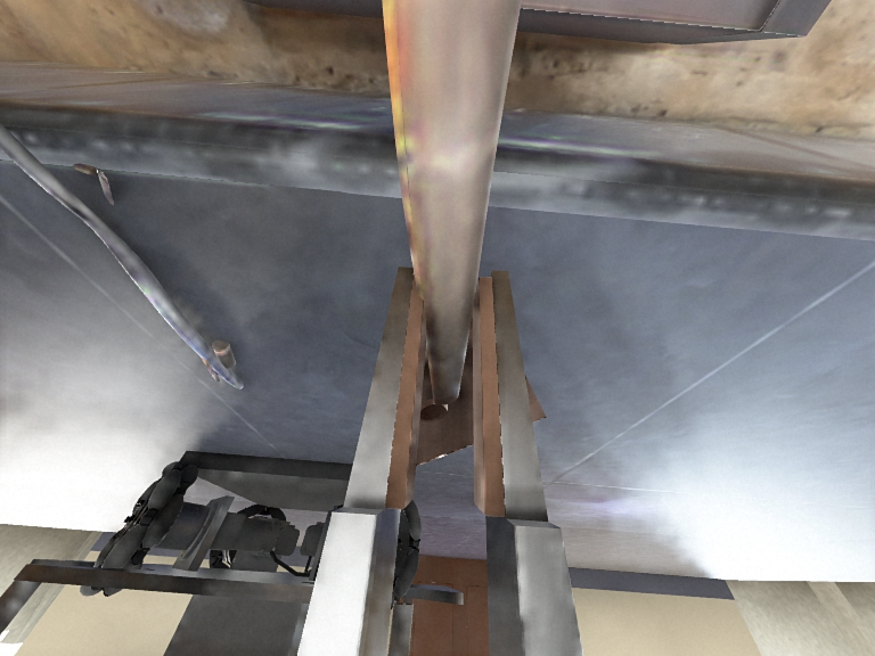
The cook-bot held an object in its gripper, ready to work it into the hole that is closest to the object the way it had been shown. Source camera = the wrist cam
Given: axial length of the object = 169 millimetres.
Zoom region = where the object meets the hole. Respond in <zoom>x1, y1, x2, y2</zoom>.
<zoom>390, 330, 510, 450</zoom>
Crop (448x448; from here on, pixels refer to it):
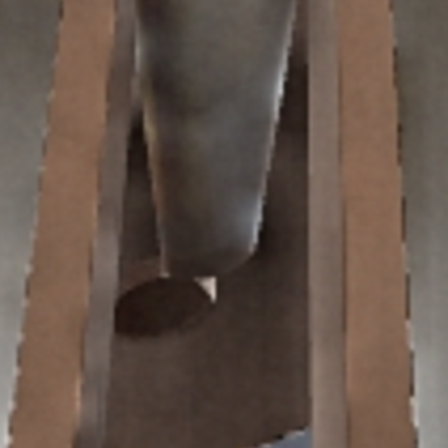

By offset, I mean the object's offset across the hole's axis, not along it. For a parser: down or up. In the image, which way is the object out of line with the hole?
up

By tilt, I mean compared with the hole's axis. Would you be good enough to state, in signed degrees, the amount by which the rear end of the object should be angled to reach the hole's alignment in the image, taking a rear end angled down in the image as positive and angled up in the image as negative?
+11.4°

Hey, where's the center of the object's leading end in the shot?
[208, 259]

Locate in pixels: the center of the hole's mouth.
[157, 296]

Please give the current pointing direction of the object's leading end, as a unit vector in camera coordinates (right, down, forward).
[0.00, 0.63, 0.78]

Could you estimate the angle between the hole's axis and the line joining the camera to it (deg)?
10.0 degrees

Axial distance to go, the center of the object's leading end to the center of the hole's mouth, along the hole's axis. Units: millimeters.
Can't tell exactly when looking along the axis: about 0 to 6 mm. A side view would settle it.

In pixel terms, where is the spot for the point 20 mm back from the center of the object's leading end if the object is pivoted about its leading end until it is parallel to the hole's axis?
[216, 213]

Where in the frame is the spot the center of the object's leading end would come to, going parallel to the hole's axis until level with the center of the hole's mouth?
[208, 259]
